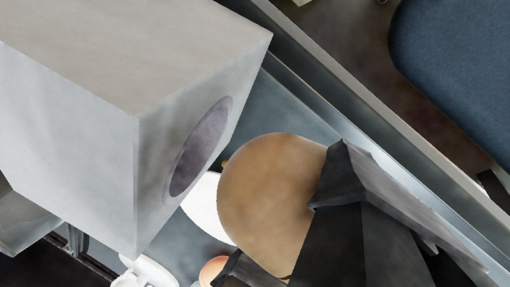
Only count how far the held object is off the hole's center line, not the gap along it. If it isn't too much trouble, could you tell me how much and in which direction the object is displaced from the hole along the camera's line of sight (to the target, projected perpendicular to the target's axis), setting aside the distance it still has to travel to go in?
24.8 mm toward the camera
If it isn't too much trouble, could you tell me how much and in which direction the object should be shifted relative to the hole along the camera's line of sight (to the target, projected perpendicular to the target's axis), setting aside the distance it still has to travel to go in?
24.8 mm away from the camera
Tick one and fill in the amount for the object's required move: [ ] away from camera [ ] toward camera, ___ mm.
Away from camera, 24.8 mm
